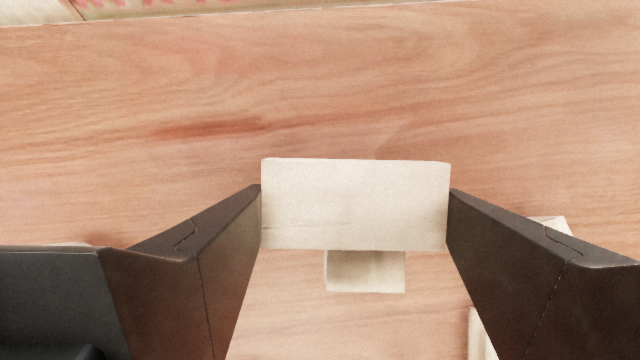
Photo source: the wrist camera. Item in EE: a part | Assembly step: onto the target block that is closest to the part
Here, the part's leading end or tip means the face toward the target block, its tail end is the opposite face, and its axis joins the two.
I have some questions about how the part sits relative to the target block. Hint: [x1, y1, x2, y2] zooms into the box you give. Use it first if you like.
[170, 30, 490, 350]
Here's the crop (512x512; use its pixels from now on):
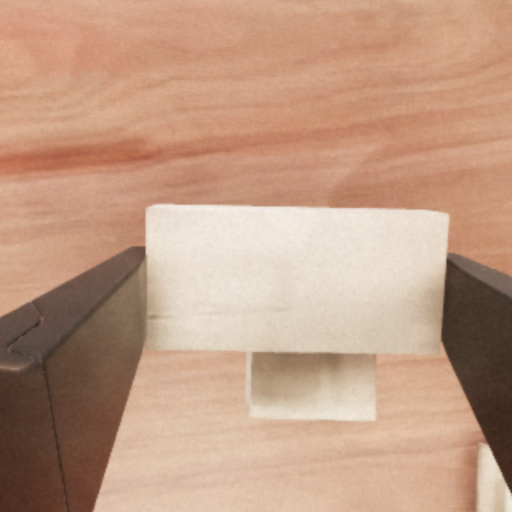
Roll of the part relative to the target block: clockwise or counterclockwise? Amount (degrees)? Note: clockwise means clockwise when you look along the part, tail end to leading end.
counterclockwise, 0.1°
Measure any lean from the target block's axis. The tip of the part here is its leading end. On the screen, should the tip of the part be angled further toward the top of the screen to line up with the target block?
No
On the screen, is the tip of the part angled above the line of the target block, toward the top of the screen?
Yes
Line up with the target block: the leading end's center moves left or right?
right
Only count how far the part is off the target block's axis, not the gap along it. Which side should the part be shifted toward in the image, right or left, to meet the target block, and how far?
Right, 6 mm
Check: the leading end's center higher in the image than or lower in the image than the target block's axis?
higher
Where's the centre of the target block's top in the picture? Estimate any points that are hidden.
(313, 356)
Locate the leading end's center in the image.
(289, 270)
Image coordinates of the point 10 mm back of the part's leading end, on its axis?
(294, 279)
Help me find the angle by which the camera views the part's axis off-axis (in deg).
11.8°
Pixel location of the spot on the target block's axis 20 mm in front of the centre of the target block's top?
(330, 366)
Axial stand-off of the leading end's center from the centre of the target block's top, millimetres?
Can't tell exactly when looking along the axis: roughly 0 to 14 mm. A side view would help.
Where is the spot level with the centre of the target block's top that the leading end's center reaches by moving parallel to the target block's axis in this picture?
(286, 272)
